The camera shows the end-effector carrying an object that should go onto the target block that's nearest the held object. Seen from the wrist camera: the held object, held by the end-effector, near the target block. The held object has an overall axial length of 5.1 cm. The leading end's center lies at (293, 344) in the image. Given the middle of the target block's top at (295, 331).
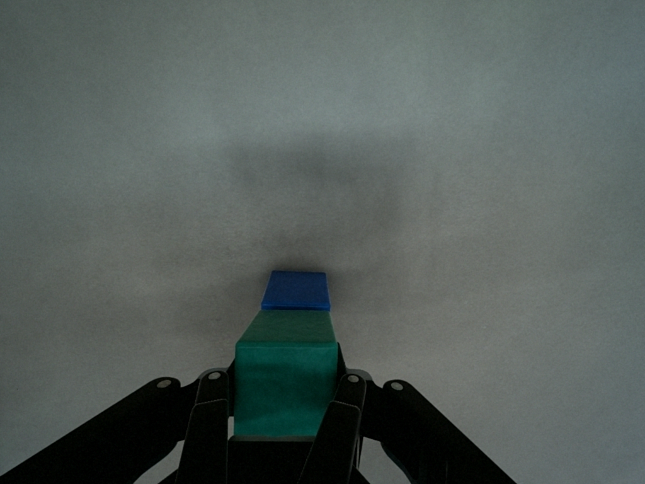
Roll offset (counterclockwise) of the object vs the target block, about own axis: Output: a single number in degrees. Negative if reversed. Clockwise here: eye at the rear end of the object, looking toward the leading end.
1.7
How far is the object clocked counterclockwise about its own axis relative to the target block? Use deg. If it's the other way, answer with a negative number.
1.7
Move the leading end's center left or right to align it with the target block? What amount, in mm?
Right, 0.2 mm
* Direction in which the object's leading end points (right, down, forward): [-0.05, -0.03, 1.00]
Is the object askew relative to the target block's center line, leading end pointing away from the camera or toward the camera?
Away
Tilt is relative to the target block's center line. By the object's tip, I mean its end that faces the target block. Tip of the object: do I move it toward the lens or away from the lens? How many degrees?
Toward the lens, 19.5°
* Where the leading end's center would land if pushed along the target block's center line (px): (294, 331)
